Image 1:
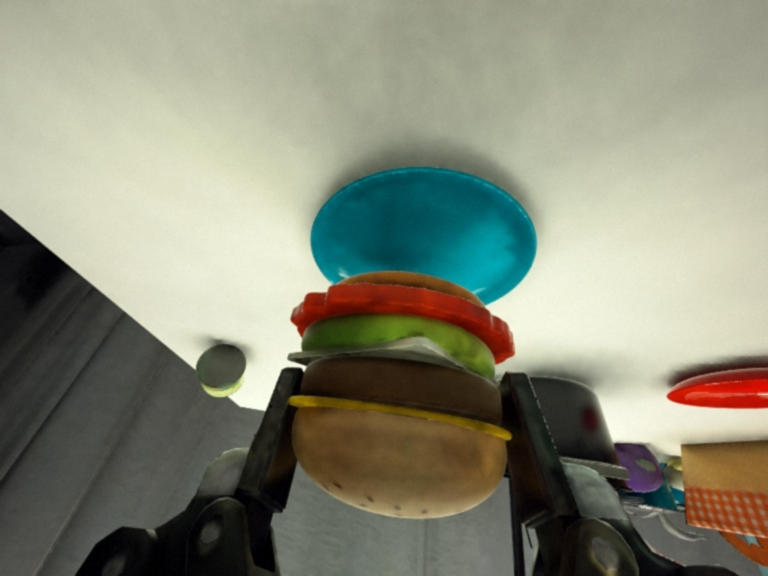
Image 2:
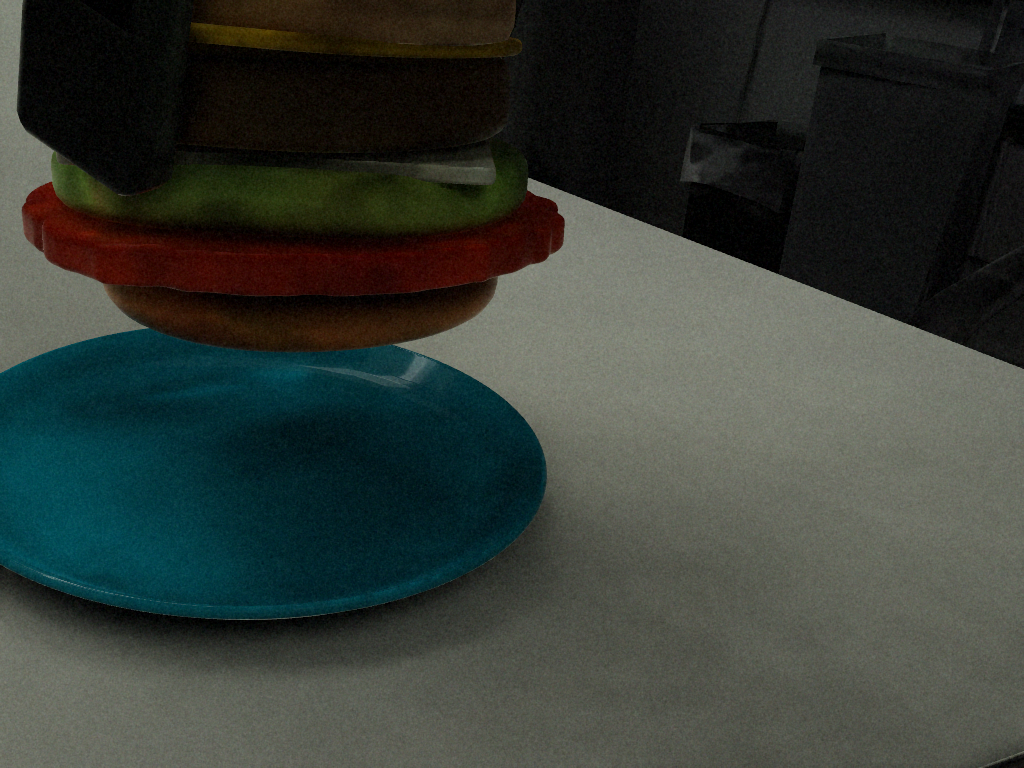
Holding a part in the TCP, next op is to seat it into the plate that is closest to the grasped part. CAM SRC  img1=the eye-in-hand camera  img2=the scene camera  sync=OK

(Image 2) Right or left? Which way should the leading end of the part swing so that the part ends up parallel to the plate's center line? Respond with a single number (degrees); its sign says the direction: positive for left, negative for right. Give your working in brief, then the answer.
Leading end at [304, 296]
30 mm back along its center line: [302, 109]
If it were straight, that would be at [316, 112]
The difference has a component of 13.9 px left
At about 6.63 px/mm, that's 13.9 / 6.63 = 2.1 mm
Its rear end leans asin(2.1 / 30) = 4° that way, so its leading end points right
=> 4
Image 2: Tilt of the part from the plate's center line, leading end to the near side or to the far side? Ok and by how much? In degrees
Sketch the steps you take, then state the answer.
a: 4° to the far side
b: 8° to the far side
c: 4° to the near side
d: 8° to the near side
If it were straight, the part would be seen about 70° from end-on
It's seen about 74° from end-on
Its rear end leans 74 - 70 = 4° to the far side, so its leading end points to the near side
=> c
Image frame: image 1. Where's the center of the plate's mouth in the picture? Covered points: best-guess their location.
[418, 265]
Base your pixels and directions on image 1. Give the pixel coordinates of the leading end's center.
[403, 307]
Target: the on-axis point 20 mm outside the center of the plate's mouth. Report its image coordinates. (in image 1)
[415, 301]
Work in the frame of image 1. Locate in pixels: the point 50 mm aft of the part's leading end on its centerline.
[390, 447]
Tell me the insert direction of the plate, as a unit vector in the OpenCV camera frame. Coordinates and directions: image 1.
[0.12, -0.83, 0.55]
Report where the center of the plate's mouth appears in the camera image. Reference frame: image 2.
[256, 436]
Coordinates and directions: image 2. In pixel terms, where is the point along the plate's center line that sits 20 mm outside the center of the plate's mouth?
[262, 329]
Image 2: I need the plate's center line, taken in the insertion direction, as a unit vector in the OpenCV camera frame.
[-0.14, 0.91, 0.40]
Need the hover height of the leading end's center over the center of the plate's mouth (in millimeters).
26.2 mm
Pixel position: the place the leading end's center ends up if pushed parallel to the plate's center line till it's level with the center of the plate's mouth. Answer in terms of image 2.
[295, 436]
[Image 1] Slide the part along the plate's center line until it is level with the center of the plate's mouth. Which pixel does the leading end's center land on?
[408, 258]
